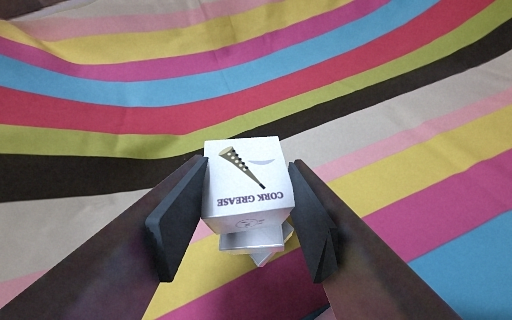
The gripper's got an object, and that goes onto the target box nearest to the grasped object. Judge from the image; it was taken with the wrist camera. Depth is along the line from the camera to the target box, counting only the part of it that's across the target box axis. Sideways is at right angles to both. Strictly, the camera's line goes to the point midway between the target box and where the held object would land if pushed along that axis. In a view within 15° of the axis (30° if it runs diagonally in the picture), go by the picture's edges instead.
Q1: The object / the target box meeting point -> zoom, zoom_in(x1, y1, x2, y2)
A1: zoom_in(170, 110, 340, 280)
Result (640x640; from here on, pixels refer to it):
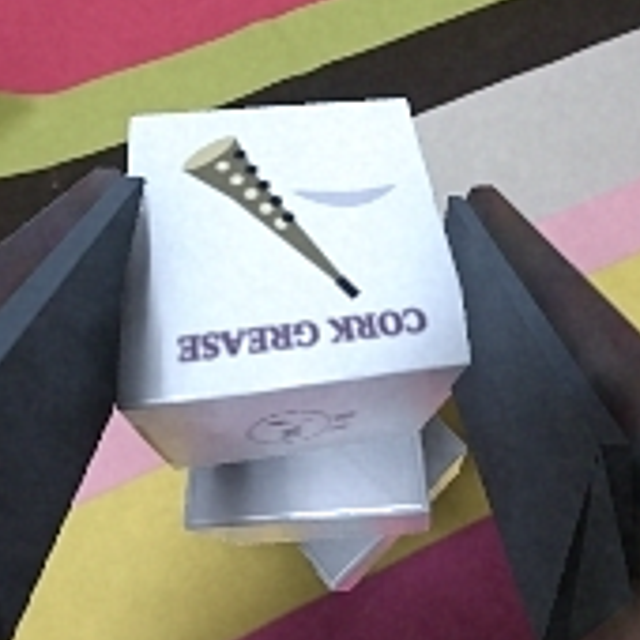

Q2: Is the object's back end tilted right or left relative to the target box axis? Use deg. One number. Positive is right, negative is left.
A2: 9.6

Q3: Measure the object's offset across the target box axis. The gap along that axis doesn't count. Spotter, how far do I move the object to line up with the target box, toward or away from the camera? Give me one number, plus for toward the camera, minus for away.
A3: +6.7 mm

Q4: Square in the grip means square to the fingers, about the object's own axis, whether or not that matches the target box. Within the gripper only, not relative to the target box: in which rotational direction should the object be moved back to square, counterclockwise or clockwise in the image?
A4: Clockwise

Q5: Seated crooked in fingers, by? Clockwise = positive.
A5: -9.0°

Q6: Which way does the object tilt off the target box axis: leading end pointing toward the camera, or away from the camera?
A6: away

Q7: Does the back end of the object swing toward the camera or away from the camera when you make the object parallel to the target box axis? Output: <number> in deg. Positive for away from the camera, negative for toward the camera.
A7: 5.6

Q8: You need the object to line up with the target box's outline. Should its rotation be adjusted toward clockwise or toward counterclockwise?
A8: It should be adjusted toward clockwise.

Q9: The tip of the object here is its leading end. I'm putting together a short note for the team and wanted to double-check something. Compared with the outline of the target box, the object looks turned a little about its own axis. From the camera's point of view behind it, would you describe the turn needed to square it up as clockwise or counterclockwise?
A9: Clockwise

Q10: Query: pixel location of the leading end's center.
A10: (284, 336)

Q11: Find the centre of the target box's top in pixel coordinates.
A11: (300, 378)

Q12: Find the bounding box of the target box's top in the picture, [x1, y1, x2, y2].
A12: [180, 255, 433, 531]

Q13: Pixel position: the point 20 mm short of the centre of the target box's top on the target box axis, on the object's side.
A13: (279, 338)

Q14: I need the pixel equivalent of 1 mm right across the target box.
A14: 5.7

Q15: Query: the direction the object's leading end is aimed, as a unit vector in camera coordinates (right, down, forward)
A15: [-0.06, 0.57, 0.82]

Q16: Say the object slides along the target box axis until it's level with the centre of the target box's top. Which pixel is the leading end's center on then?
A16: (288, 345)

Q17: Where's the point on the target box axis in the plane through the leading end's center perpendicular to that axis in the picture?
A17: (296, 370)
